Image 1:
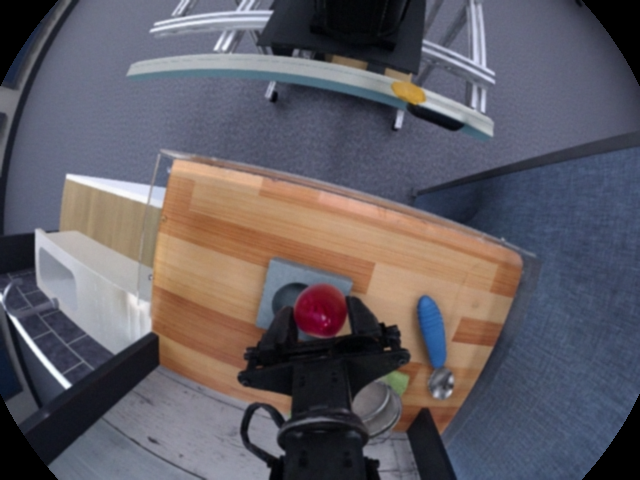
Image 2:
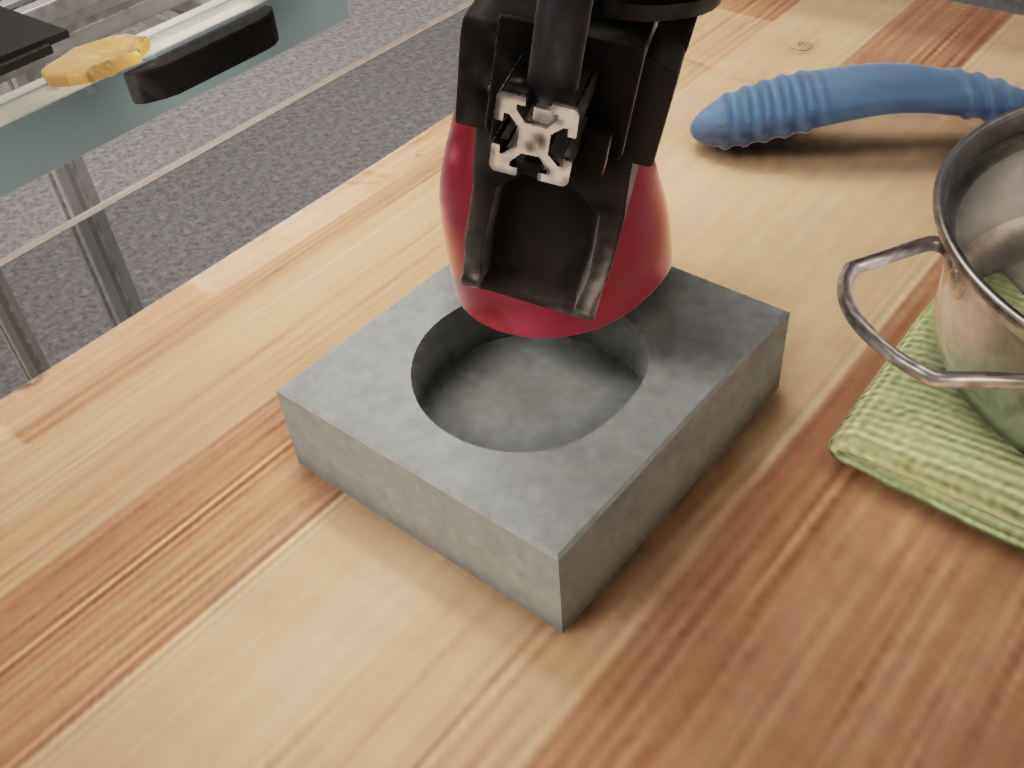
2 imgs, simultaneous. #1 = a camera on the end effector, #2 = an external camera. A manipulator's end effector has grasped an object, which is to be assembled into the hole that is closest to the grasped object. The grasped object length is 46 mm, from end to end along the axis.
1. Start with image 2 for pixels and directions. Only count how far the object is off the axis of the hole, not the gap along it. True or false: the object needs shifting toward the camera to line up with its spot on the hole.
True
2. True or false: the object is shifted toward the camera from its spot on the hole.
False
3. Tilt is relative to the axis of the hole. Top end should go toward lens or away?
toward
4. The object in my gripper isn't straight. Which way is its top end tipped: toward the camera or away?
Away from the camera.
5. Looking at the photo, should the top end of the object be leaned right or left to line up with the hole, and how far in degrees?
Right, 4.9°
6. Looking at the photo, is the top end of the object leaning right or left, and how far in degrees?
Left, 4.9°
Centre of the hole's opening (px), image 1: (296, 306)
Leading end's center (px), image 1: (321, 307)
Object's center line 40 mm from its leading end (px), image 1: (319, 323)
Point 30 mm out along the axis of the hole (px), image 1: (291, 321)
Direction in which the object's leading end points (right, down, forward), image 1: [0.03, 0.01, 1.00]
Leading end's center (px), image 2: (562, 270)
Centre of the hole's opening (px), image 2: (528, 363)
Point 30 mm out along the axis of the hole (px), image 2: (518, 222)
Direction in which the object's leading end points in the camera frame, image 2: [0.15, 0.76, 0.63]
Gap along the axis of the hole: 6 mm
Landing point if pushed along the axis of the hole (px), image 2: (563, 293)
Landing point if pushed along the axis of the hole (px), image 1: (321, 305)
